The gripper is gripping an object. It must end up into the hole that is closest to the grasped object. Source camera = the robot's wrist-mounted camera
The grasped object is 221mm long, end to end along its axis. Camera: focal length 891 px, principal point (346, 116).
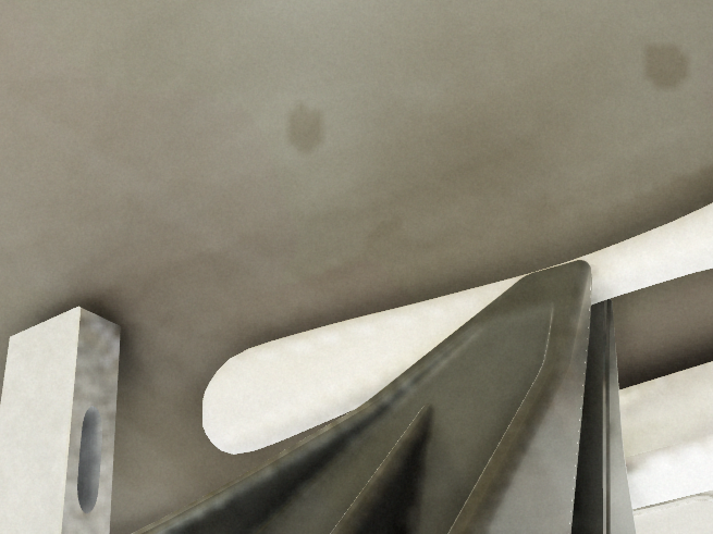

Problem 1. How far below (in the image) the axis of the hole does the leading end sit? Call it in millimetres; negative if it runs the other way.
-0.3
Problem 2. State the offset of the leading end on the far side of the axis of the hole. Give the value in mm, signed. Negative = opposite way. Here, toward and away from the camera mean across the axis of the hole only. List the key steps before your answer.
Leading end at (204, 414), hole at (90, 457)
Gap along the axis ≈ 22.0 mm
Pushed straight in, it lands at (123, 444)
Its miss has a component of 36.1 px away from the camera
Scale that way ≈ 3.32 px/mm
Offset = 36.1 / 3.32 = 10.9 mm
Final answer: 10.9
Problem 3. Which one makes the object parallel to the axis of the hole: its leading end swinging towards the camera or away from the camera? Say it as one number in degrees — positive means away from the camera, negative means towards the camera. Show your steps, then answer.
If it were straight, the object would be seen about 55° from end-on
It's seen about 53° from end-on
Its rear end leans 55 - 53 = 2° towards the camera, so its leading end points away from the camera
Final answer: -2
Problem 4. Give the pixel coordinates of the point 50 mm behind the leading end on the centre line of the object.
(411, 340)
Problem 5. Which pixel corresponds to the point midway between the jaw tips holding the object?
(566, 289)
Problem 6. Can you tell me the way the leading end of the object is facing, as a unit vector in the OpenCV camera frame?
[-0.83, 0.40, 0.38]
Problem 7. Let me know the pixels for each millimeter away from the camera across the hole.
3.5
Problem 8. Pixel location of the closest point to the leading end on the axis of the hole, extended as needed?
(173, 427)
